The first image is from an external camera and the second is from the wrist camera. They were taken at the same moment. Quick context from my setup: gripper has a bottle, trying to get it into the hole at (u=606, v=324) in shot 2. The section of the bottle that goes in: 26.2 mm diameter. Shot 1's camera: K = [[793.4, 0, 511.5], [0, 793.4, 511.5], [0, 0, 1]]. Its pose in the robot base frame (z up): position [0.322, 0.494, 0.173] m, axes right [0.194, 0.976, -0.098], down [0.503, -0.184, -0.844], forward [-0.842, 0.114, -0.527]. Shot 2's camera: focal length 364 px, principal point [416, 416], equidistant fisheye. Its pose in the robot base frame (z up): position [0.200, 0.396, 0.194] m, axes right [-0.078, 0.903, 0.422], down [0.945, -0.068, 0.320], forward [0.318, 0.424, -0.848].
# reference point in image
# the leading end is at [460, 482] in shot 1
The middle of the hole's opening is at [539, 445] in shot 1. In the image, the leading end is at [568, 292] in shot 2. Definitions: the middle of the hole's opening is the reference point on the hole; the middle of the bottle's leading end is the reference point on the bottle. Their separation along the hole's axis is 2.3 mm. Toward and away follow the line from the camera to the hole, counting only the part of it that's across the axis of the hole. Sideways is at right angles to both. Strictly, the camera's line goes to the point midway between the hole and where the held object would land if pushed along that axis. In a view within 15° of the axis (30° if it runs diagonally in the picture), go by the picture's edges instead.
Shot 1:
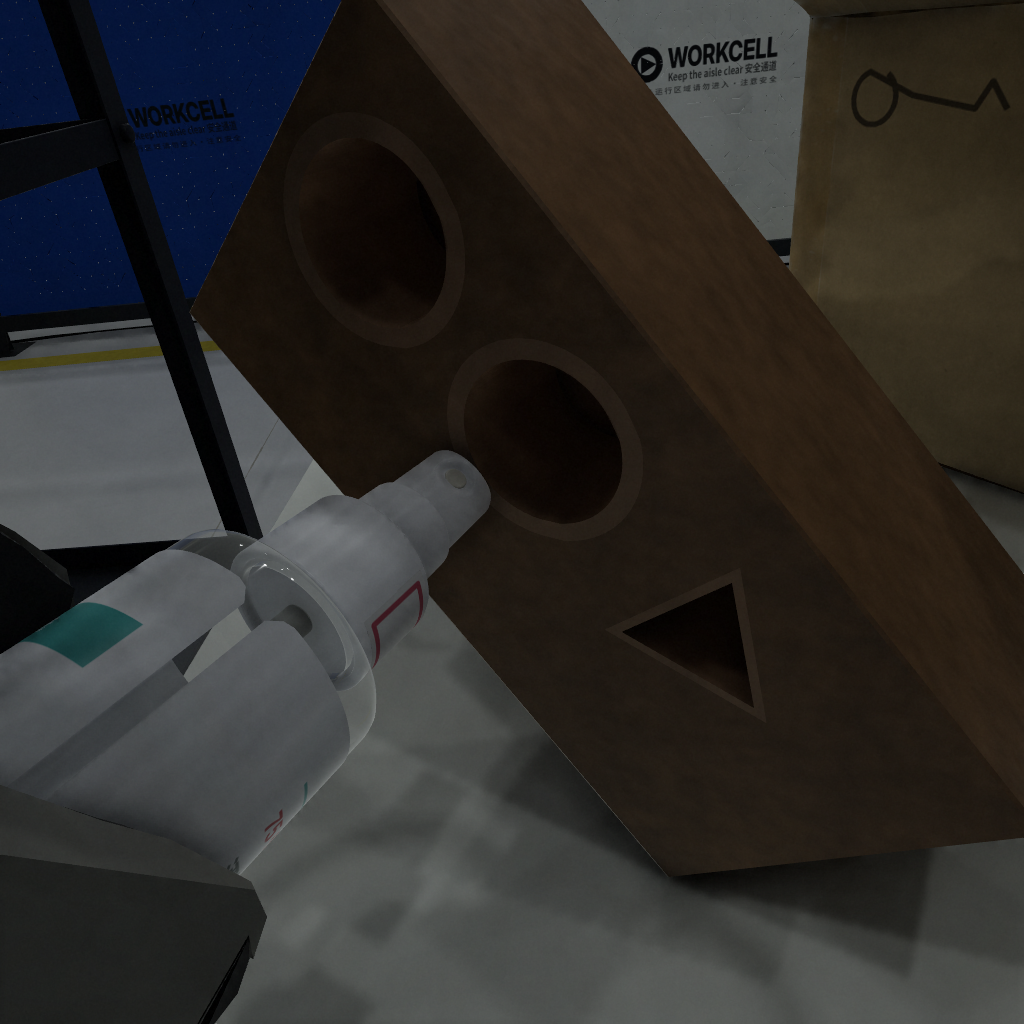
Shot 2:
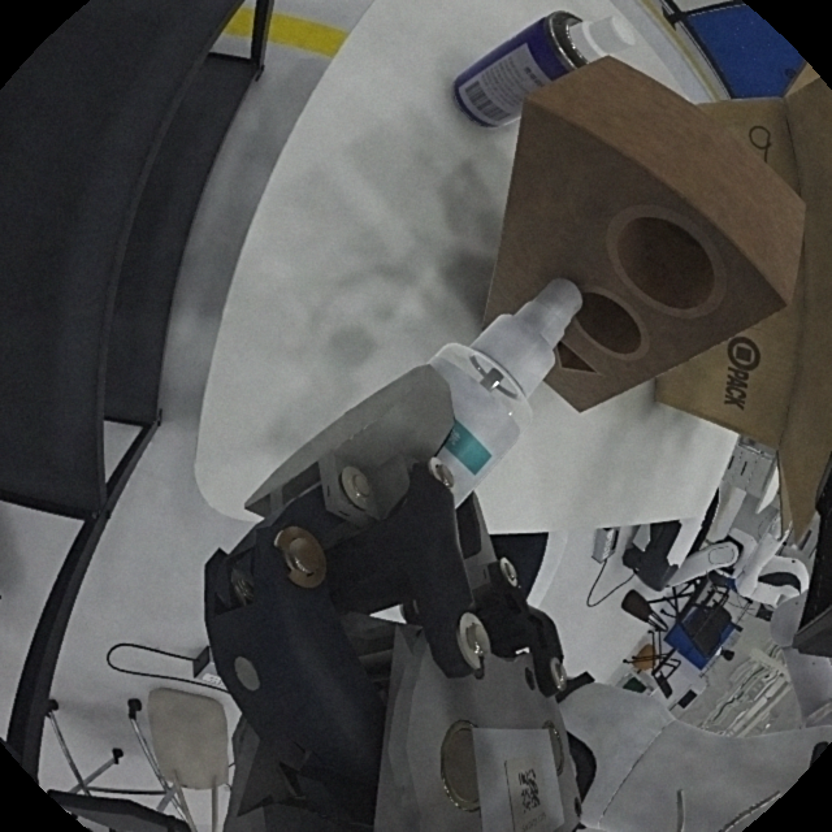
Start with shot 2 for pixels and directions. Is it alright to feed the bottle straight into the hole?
No. Shift the bottle 19.1 mm right and 4.0 mm farther from the camera. Then guide it straight in.
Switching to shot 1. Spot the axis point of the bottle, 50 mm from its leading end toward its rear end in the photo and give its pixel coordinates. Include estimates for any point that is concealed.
[266, 645]
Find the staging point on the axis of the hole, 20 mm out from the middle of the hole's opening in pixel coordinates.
[476, 501]
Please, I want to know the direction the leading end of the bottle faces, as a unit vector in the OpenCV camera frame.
[0.52, -0.50, 0.69]
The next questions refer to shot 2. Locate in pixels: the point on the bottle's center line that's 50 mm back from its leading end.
[485, 387]
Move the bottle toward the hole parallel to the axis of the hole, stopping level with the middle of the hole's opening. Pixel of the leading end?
[571, 288]
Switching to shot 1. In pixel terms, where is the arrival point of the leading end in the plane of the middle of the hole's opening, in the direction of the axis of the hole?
[467, 476]
